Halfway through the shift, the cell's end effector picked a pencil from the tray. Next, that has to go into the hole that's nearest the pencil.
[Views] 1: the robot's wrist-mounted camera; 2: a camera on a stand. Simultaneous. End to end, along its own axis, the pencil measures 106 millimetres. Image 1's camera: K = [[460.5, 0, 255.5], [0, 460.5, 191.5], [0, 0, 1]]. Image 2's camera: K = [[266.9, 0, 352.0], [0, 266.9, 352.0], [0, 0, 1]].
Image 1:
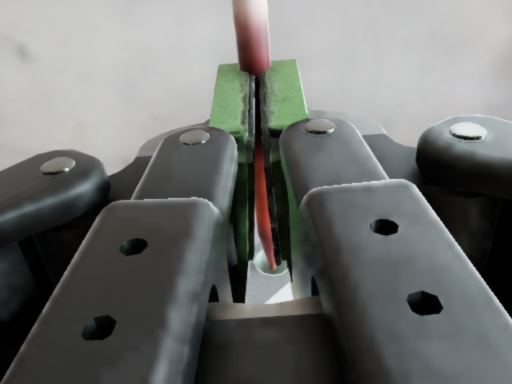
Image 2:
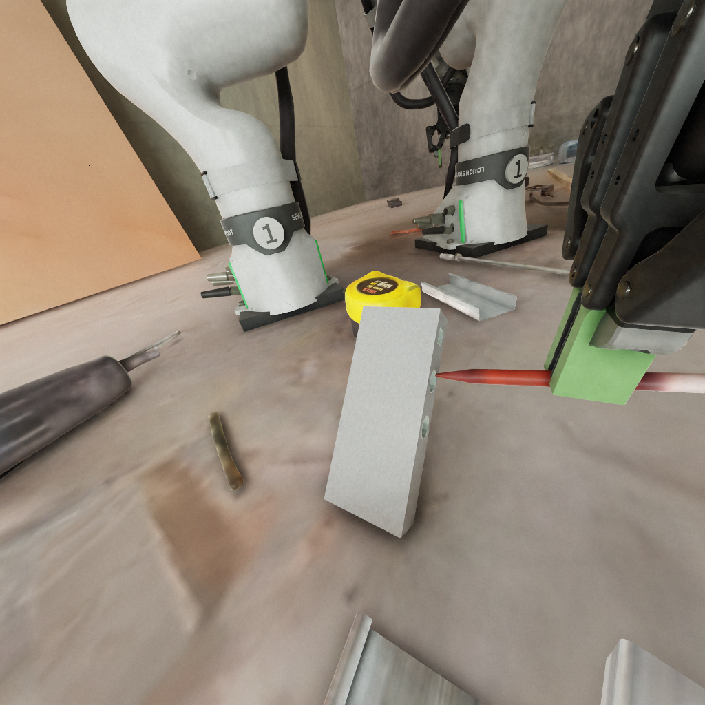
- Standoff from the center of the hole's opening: 1 mm
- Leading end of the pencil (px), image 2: [434, 375]
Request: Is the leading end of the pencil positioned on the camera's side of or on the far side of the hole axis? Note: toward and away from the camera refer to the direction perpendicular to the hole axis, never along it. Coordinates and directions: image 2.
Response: Camera's side
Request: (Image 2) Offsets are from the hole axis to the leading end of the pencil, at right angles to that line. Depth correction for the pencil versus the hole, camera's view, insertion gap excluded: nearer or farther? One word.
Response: farther
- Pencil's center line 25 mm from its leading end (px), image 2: [490, 376]
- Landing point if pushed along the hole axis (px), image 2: [432, 374]
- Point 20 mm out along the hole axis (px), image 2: [474, 388]
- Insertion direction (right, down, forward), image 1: [-0.07, 0.78, 0.62]
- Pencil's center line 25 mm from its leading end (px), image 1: [267, 213]
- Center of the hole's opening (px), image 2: [433, 381]
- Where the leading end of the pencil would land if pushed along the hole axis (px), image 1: [272, 271]
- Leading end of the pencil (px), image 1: [272, 269]
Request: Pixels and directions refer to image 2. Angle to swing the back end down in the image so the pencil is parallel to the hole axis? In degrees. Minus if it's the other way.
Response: 8
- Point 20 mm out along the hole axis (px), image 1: [277, 216]
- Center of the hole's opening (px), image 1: [271, 261]
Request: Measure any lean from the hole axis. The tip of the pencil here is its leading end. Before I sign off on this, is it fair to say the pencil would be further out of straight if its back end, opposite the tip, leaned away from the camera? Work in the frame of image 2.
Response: Yes
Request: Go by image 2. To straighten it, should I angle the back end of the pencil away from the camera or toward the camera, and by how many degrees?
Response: Toward the camera, 5 degrees
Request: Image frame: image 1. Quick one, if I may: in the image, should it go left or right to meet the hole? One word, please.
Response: left
